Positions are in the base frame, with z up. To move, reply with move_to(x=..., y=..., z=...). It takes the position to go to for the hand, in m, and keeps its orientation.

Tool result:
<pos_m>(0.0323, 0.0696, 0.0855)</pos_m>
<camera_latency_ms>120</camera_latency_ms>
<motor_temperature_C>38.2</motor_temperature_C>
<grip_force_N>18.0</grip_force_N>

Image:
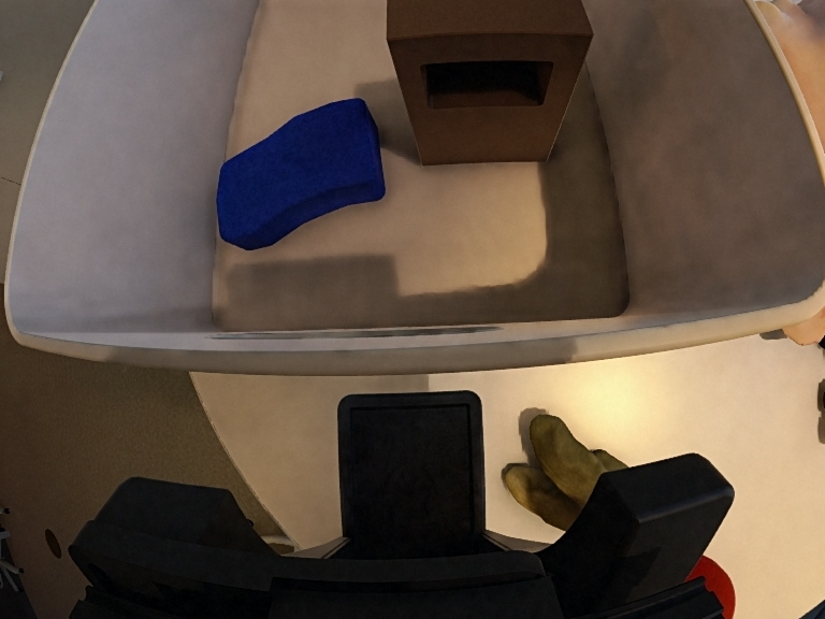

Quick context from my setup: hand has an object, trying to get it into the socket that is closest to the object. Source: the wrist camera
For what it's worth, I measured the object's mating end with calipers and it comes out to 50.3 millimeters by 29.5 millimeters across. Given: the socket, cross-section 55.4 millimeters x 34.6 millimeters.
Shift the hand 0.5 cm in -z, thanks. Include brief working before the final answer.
Now at (0.0323, 0.0696, 0.0855)
Move by (0.0000, 0.0000, -0.0050)
x: 0.0323 + 0.0000 = 0.0323
y: 0.0696 + 0.0000 = 0.0696
z: 0.0855 - 0.0050 = 0.0805
So: move_to(x=0.0323, y=0.0696, z=0.0805)

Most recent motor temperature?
38.2 C
